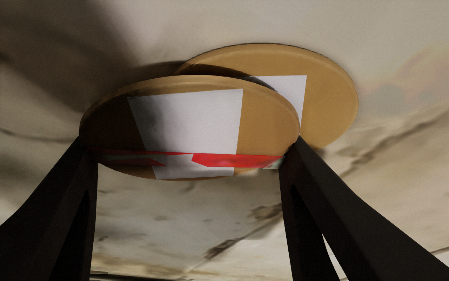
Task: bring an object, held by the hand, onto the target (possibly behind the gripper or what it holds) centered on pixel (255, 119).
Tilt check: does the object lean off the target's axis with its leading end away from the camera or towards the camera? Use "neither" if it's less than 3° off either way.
towards
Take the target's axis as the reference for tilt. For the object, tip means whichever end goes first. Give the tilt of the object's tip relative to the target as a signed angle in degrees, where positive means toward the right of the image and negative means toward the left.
-5°
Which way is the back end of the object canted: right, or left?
It's canted right.
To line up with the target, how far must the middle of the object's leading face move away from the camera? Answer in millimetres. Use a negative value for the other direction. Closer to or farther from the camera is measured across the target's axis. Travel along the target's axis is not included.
+4
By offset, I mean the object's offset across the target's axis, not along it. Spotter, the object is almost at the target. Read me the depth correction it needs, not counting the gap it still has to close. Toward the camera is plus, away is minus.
-4 mm
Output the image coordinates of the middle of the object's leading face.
(191, 136)
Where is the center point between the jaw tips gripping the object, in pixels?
(190, 147)
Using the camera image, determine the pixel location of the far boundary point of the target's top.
(249, 164)
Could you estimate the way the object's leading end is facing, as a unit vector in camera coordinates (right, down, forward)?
[-0.07, -0.90, 0.43]
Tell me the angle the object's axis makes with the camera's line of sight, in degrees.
64°
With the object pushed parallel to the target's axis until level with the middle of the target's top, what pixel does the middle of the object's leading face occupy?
(193, 110)
